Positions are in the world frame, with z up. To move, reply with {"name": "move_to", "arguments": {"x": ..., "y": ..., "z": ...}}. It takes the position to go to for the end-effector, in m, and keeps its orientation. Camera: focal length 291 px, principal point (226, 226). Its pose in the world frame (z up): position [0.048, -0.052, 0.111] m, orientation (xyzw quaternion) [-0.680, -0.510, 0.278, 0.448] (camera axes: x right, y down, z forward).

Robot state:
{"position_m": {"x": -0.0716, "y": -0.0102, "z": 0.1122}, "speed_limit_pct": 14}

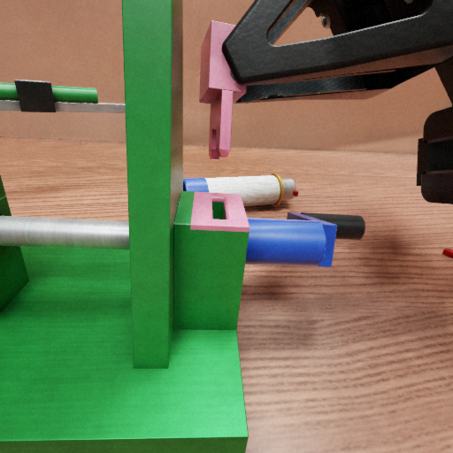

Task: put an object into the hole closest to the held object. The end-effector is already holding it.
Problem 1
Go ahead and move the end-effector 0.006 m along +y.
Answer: {"name": "move_to", "arguments": {"x": -0.0716, "y": -0.0042, "z": 0.1122}}
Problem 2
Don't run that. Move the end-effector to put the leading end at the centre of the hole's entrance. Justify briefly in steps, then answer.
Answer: Now at {"x": -0.0716, "y": -0.0102, "z": 0.1122}
Move by {"x": 0.0130, "y": -0.0028, "z": -0.0155}
x: -0.0716 + 0.0130 = -0.0586
y: -0.0102 - 0.0028 = -0.0130
z: 0.1122 - 0.0155 = 0.0967
Answer: {"name": "move_to", "arguments": {"x": -0.0586, "y": -0.0130, "z": 0.0967}}
